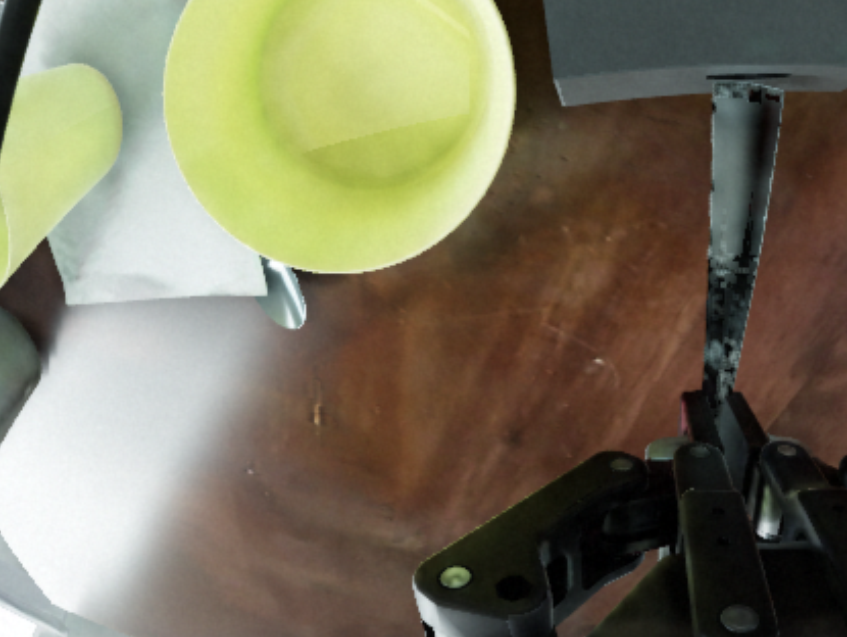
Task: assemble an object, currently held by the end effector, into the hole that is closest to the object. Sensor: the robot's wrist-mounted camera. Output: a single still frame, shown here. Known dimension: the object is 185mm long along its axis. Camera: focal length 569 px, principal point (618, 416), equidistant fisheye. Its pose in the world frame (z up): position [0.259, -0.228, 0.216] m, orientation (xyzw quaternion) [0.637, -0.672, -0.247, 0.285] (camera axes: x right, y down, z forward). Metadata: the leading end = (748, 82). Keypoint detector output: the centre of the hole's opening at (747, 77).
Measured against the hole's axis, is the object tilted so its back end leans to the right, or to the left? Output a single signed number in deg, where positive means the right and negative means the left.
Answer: -11
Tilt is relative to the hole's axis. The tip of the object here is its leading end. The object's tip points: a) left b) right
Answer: b
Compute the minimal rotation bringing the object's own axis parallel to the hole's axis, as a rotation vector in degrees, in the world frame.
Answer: [3, 11, 8]
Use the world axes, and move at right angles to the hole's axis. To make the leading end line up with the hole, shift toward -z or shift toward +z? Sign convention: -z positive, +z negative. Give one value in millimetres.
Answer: +1
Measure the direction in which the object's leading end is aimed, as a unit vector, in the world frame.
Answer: [0.97, -0.07, -0.24]
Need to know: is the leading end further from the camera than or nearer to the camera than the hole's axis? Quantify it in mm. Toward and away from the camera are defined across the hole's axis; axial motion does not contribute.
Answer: Can't tell exactly from this view: somewhere between 6 mm nearer and 5 mm further. I'd look again from closer, or from another side.
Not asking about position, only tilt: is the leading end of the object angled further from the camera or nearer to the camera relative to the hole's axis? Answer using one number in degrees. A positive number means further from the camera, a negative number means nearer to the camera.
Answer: -8
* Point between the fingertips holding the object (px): (707, 419)
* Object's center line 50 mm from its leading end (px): (732, 270)
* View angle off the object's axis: 86 degrees
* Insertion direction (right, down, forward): [-0.12, -0.93, -0.34]
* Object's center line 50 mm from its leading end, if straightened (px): (768, 277)
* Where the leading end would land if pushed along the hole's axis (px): (747, 75)
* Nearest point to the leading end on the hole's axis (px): (748, 83)
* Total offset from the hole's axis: 2 mm
